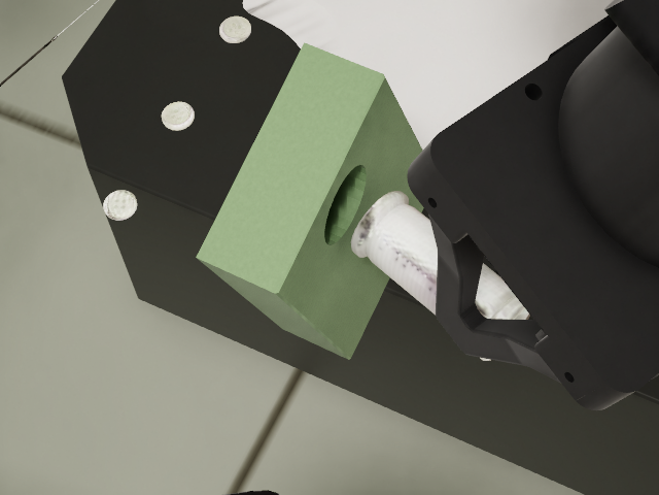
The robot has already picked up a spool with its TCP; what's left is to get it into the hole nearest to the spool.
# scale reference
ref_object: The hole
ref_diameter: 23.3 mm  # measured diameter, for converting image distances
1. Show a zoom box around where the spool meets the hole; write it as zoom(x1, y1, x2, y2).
zoom(260, 60, 630, 430)
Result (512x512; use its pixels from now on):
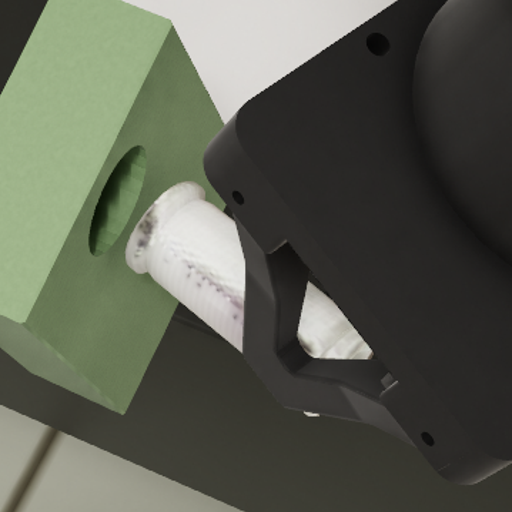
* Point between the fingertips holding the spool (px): x=309, y=345
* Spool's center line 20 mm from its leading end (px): x=233, y=281
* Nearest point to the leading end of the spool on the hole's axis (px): x=139, y=210

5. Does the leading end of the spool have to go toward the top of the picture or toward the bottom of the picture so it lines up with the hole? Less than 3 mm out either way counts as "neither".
neither
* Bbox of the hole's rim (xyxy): [88, 145, 146, 256]

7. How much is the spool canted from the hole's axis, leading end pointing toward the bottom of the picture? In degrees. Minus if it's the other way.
-14
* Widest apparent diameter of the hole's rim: 120 px
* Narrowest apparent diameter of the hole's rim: 36 px
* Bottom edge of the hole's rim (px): x=94, y=256
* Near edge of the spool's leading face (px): x=142, y=214
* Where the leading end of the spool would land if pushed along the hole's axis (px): x=138, y=212
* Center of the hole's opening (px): x=118, y=201

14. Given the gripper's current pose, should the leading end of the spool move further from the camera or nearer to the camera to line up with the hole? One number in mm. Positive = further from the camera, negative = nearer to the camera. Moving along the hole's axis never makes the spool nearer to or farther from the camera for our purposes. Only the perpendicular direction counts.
-15.5
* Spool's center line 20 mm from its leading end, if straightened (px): x=247, y=259
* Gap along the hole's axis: 4.7 mm
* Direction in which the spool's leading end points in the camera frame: [-0.73, -0.60, 0.33]

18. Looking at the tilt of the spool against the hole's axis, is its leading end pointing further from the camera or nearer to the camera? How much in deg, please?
3 deg further

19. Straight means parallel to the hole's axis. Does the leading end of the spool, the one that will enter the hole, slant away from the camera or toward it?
away
